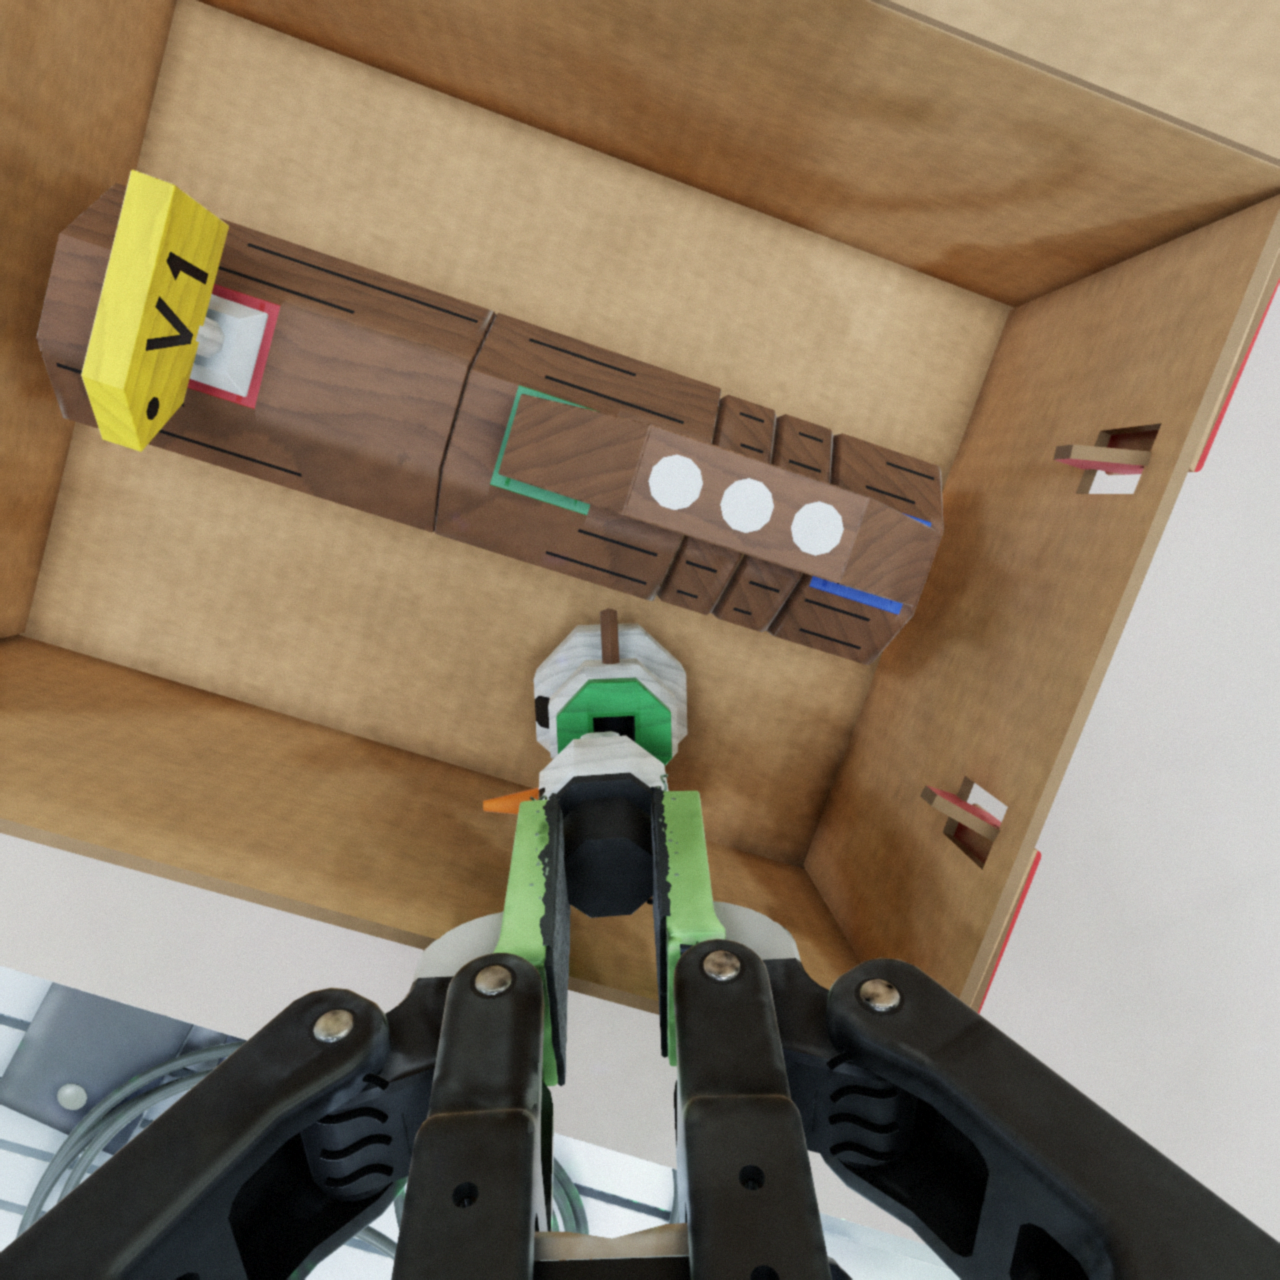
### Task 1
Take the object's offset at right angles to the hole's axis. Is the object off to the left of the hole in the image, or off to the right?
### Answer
It's off to the left.
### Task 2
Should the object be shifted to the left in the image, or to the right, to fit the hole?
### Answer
It should be shifted to the right.
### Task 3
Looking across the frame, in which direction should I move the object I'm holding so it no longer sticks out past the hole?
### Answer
To the right.
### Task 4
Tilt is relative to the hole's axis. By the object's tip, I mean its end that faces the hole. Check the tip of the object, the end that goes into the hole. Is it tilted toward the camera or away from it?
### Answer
Toward the camera
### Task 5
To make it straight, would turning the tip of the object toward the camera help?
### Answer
No
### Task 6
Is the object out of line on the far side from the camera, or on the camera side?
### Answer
On the camera side, 0.7 mm.
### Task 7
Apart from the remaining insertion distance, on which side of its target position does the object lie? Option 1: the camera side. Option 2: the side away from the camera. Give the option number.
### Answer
1
